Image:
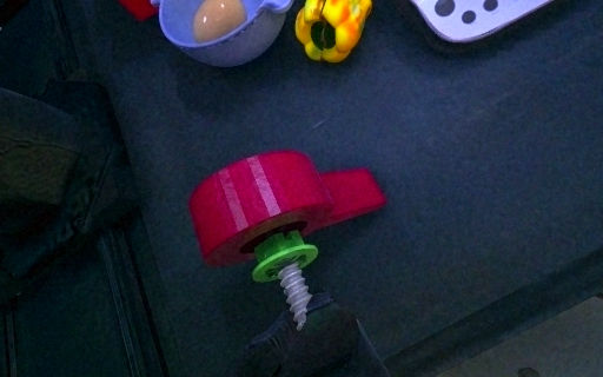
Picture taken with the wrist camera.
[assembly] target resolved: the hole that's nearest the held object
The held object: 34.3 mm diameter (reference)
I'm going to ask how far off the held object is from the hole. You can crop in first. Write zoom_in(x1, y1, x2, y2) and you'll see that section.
zoom_in(210, 210, 350, 350)
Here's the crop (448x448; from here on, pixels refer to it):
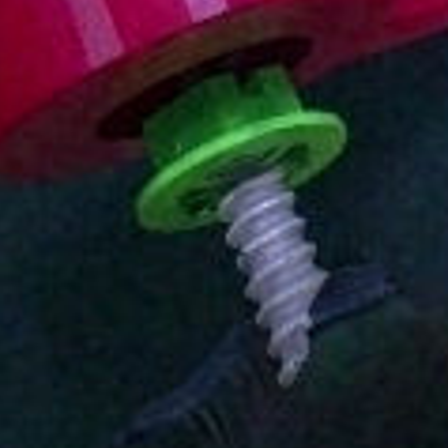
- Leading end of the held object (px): [218, 107]
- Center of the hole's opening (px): [208, 90]
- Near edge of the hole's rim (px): [197, 63]
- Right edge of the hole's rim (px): [314, 45]
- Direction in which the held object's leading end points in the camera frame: [-0.39, -0.77, 0.50]
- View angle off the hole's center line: 77 degrees
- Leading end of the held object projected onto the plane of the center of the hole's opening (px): [212, 91]

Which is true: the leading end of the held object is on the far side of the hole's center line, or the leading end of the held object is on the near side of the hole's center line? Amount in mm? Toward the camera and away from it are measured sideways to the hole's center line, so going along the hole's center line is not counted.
Unclear from this view: somewhere between 1.0 mm to the near side and 11.0 mm to the far side. I'd look again from closer, or from another side.

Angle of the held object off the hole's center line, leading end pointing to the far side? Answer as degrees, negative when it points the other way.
10

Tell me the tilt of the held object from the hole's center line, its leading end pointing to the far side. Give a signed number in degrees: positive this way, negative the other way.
10
